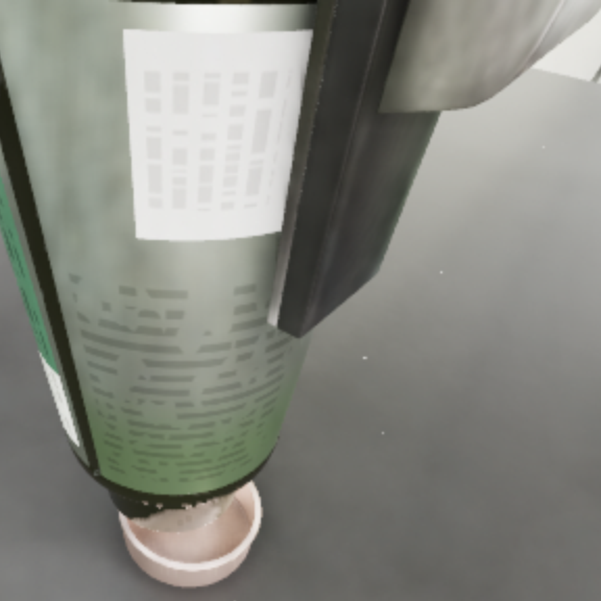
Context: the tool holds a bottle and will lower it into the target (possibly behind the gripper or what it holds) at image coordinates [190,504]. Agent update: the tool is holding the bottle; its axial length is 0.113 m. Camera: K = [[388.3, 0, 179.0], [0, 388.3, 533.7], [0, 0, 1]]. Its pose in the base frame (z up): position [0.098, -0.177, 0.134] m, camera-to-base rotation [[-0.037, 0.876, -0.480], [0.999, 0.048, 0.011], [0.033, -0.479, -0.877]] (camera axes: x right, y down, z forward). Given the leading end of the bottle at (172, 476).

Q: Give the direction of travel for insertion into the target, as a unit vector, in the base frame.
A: [0.00, 0.00, -1.00]

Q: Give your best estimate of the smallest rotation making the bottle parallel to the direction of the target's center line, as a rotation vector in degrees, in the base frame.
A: [-1, 1, 0]
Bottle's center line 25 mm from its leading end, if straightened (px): (173, 428)

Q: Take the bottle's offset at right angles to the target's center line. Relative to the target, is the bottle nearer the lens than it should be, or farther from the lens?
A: Farther

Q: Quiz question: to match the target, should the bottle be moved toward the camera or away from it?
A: Toward it
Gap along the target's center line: 6.7 mm
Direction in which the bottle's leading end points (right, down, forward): [-0.02, 0.50, 0.87]
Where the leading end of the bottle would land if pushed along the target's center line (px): (172, 487)
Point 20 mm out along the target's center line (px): (193, 470)
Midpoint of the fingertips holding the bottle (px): (181, 252)

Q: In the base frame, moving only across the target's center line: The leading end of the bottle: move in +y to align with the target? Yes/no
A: Yes

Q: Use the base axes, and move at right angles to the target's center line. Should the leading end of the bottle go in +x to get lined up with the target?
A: Yes
